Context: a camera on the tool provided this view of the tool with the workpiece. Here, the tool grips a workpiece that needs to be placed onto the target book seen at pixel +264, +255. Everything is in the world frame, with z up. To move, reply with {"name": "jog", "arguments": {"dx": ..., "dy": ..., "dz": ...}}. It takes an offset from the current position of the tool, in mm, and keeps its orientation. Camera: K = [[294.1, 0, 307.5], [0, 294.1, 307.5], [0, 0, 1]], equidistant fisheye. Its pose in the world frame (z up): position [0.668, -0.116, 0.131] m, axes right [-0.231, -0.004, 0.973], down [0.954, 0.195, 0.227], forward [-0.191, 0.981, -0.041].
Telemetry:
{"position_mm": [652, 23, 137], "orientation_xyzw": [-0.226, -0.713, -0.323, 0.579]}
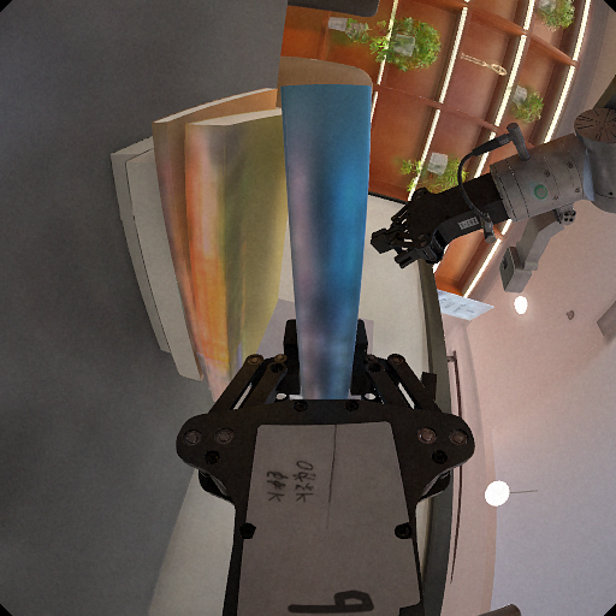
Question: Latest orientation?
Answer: [-0.226, -0.713, -0.323, 0.579]

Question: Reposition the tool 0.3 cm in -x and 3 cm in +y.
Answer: {"name": "jog", "arguments": {"dx": -3, "dy": 30, "dz": 0}}
